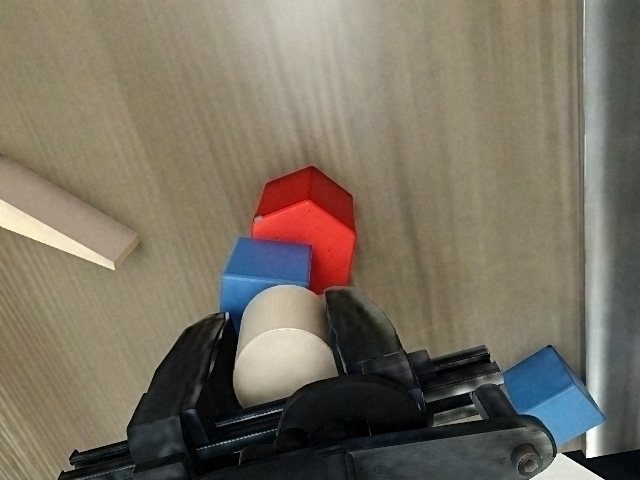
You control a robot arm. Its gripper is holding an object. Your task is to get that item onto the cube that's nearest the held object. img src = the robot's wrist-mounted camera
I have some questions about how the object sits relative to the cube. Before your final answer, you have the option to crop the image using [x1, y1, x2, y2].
[170, 200, 430, 460]
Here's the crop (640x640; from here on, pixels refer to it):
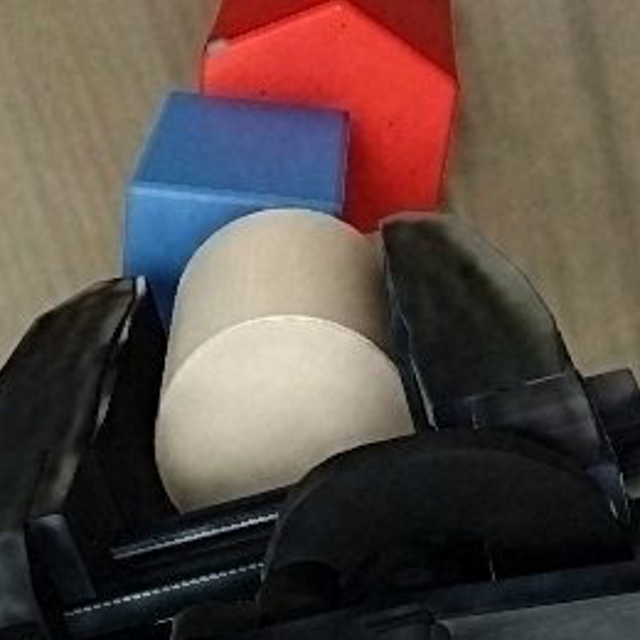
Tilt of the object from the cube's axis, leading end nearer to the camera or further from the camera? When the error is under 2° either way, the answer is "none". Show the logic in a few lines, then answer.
If it were straight, the object would be seen about 36° from end-on
It's seen about 28° from end-on
Its tail end leans 36 - 28 = 8° nearer to the camera, so its leading end points further from the camera
Final answer: further
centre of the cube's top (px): (224, 294)
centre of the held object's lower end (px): (285, 312)
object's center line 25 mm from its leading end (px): (284, 421)
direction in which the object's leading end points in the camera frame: [-0.06, -0.31, 0.95]
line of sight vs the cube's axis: 36°
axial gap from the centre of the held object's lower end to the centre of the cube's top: 3.3 mm
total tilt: 9°
